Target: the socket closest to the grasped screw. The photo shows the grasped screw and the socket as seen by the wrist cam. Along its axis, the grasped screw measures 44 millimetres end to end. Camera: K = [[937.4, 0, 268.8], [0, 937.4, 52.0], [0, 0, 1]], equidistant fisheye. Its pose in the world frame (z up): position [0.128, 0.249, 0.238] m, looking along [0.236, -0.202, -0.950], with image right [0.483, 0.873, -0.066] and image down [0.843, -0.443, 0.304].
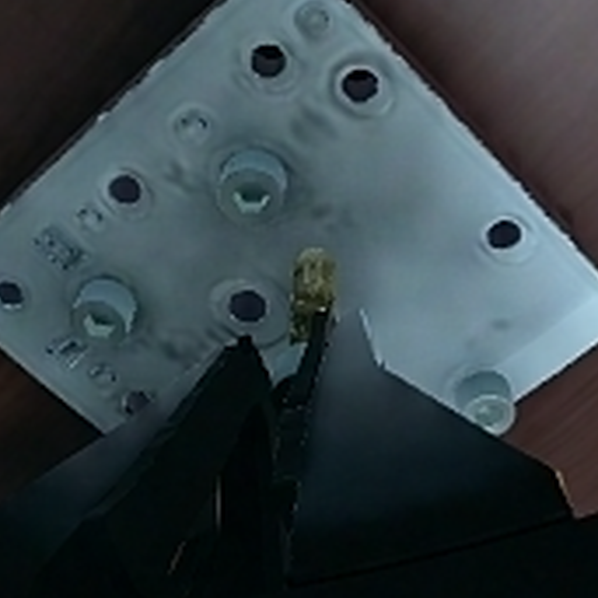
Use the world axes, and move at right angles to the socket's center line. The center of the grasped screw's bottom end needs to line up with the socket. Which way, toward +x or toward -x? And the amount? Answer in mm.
8 mm +x
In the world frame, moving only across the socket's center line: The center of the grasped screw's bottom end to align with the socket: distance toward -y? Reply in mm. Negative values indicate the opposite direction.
20
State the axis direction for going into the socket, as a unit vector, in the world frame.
[0.00, 0.00, -1.00]
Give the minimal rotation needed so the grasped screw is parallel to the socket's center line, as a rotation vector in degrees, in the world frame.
[1, 0, 0]
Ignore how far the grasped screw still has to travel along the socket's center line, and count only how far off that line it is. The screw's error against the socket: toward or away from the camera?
Toward
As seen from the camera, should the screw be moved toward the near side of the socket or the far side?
far
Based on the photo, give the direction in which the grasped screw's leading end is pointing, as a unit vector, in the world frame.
[0.00, -0.02, -1.00]
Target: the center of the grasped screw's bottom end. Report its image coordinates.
(314, 263)
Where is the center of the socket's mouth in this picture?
(247, 307)
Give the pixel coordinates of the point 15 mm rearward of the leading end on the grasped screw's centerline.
(313, 304)
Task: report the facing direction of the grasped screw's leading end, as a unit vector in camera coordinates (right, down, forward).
[0.05, -0.30, 0.95]
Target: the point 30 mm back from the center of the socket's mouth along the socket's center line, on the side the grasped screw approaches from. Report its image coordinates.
(233, 396)
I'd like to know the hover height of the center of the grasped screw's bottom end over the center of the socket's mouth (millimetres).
9
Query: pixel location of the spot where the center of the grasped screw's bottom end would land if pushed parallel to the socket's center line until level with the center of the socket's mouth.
(315, 239)
